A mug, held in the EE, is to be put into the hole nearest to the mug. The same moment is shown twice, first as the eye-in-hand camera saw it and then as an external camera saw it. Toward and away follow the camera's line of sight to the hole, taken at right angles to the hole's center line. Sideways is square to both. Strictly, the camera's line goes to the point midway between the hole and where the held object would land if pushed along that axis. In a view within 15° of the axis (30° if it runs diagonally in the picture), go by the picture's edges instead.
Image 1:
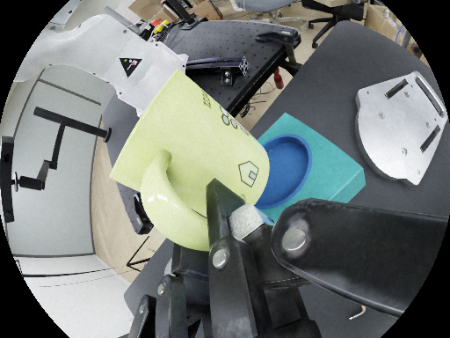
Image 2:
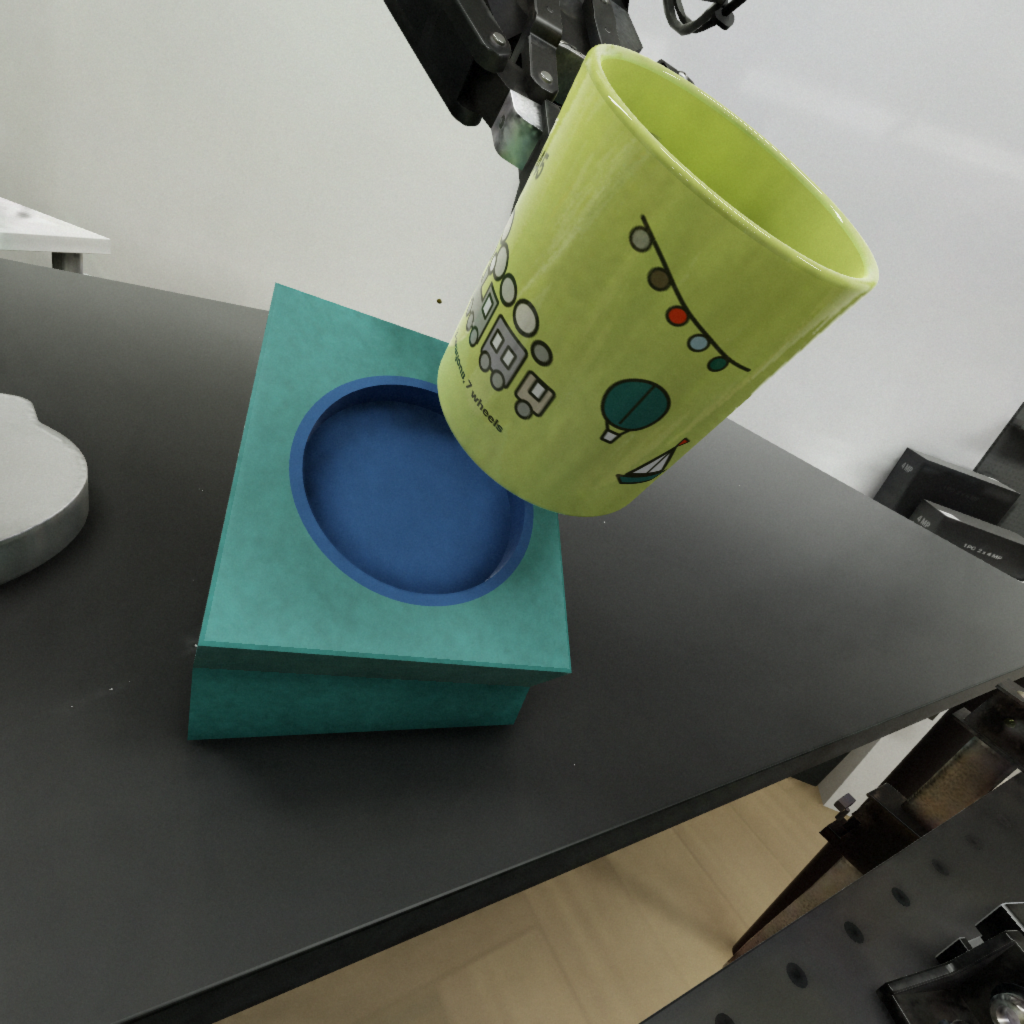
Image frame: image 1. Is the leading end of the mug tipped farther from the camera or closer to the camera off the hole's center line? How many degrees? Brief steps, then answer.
If it were straight, the mug would be seen about 58° from end-on
It's seen about 50° from end-on
Its tail end leans 58 - 50 = 8° closer to the camera, so its leading end points farther from the camera
Answer: 8° farther
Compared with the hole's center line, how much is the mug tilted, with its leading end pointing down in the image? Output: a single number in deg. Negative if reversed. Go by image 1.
0
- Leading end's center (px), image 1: [231, 178]
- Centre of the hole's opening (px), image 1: [272, 168]
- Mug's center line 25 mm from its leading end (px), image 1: [212, 166]
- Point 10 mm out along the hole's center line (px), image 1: [267, 163]
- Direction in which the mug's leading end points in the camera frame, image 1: [0.68, 0.45, 0.58]
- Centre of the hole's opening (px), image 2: [424, 482]
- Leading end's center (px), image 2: [545, 419]
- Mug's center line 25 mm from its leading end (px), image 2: [583, 370]
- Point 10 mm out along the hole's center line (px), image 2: [434, 469]
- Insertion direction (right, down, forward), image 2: [-0.48, 0.41, 0.77]
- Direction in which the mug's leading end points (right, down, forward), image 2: [-0.45, 0.53, 0.72]
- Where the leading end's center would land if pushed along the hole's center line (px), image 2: [497, 468]
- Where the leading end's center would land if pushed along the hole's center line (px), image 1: [255, 194]
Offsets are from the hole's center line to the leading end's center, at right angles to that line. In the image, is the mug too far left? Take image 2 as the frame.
No
